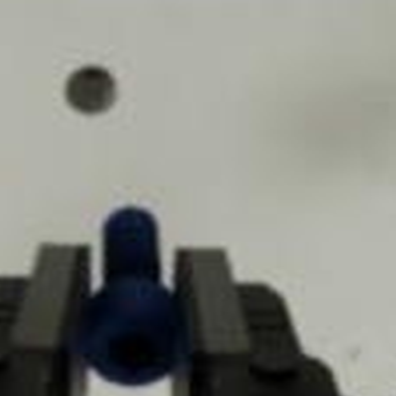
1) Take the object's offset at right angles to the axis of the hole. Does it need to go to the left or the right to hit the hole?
left
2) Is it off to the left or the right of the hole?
right
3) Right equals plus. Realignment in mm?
-6.8 mm
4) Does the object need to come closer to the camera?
Yes.
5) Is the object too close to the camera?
No.
